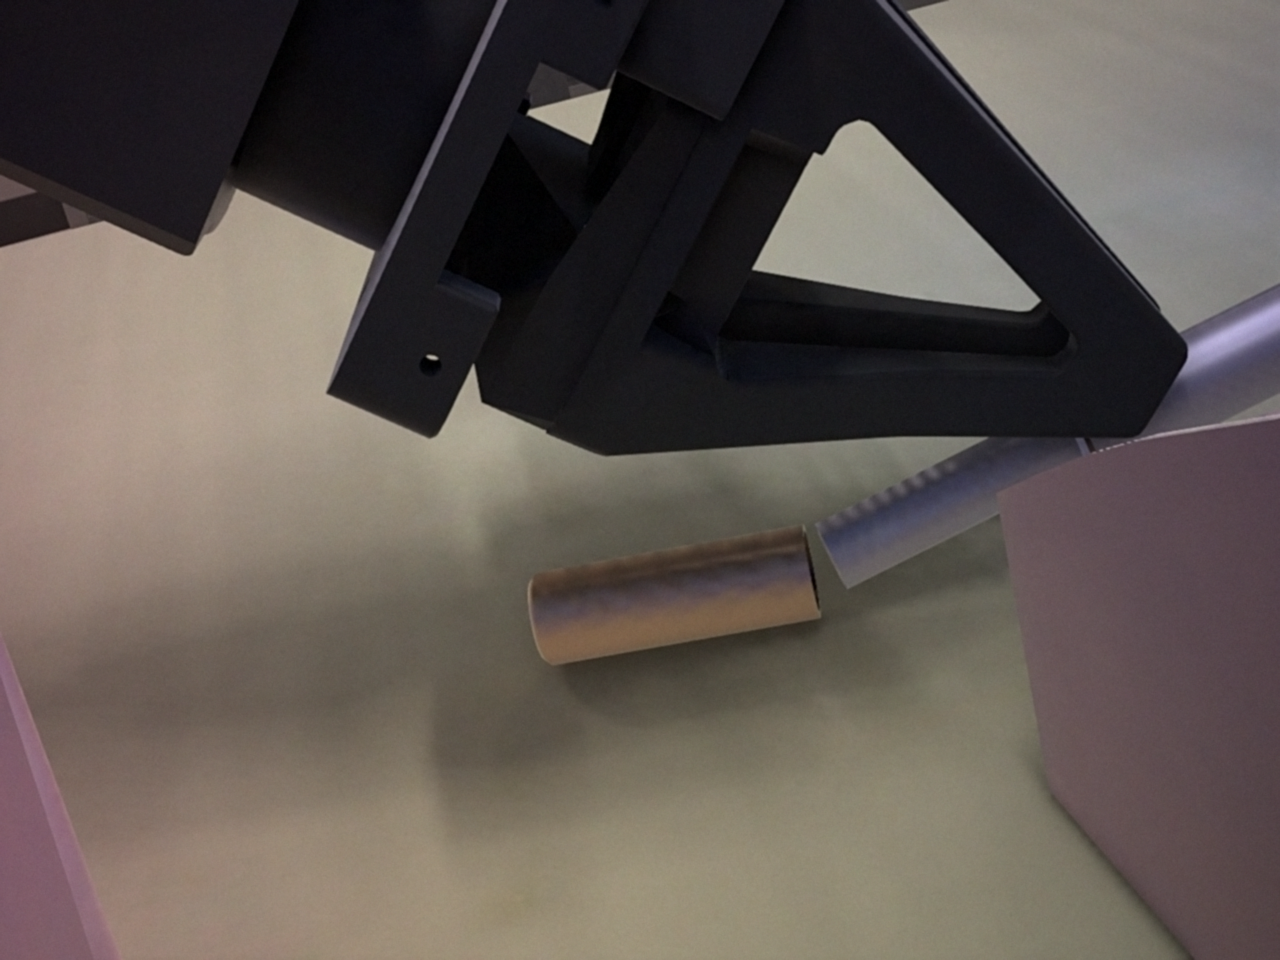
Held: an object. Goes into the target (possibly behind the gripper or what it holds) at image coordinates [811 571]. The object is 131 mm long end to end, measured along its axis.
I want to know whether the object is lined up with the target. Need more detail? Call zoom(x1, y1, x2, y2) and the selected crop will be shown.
zoom(660, 380, 1060, 780)
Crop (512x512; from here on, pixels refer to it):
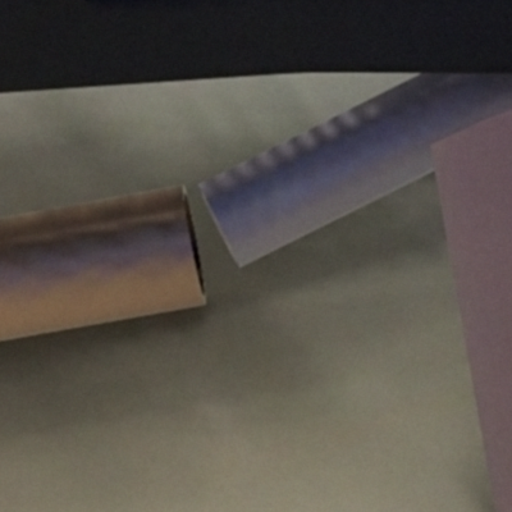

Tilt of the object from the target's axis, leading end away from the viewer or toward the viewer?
toward

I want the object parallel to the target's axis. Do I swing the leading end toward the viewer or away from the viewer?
away

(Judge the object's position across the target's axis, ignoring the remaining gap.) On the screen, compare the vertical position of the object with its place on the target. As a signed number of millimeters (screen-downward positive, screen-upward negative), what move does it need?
+1.4 mm

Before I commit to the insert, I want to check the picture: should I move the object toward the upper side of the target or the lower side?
Move it toward the lower side in the picture.

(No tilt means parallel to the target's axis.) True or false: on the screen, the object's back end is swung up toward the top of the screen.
True

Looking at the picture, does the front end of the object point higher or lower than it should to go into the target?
lower

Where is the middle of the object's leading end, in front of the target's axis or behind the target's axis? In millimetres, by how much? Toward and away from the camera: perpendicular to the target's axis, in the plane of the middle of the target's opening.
Unclear from this view: somewhere between 3.0 mm in front and 7.0 mm behind. I'd look again from closer, or from another side.
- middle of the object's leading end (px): [218, 226]
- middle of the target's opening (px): [194, 244]
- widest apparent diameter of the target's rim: 105 px
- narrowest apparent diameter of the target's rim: 6 px
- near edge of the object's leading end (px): [219, 225]
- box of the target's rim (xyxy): [184, 192, 204, 296]
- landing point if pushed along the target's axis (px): [191, 231]
